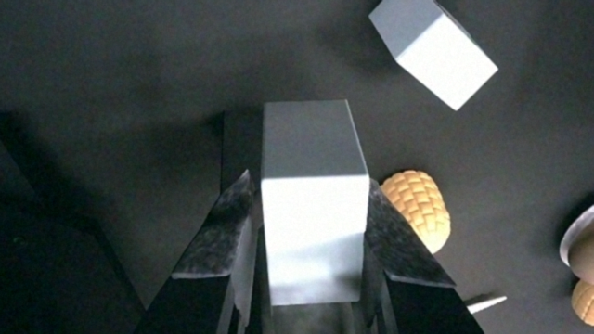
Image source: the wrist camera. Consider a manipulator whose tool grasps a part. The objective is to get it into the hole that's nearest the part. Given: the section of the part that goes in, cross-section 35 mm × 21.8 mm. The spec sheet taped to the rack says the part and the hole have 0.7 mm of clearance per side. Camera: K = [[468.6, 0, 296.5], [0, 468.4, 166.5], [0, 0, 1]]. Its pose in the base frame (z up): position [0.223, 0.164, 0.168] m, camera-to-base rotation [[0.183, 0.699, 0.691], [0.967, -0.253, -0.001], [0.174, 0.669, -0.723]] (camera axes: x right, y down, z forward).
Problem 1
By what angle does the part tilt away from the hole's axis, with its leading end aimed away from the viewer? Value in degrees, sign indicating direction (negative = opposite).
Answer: -8

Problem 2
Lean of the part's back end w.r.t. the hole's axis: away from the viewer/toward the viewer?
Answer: Away

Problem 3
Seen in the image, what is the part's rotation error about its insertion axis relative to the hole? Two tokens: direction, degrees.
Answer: clockwise 3

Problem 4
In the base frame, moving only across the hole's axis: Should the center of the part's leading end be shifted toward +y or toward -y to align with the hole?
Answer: +y

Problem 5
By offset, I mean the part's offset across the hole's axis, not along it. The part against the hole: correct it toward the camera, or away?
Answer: away

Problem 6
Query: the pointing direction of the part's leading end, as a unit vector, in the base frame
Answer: [0.97, -0.19, 0.15]

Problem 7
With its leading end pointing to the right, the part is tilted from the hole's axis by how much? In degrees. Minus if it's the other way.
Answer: +5

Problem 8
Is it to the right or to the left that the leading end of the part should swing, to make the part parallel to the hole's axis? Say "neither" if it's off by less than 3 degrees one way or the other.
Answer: Left

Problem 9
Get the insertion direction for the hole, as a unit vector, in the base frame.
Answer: [0.97, -0.24, 0.00]

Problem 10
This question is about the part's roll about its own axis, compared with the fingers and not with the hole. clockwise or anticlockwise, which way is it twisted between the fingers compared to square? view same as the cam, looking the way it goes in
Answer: anticlockwise

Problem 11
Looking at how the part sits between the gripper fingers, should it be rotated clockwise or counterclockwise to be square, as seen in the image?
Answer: Clockwise
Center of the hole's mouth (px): (309, 290)
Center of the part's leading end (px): (310, 252)
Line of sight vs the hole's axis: 33 degrees
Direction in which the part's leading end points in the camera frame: [0.02, 0.83, 0.56]
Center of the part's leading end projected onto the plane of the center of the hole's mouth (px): (305, 294)
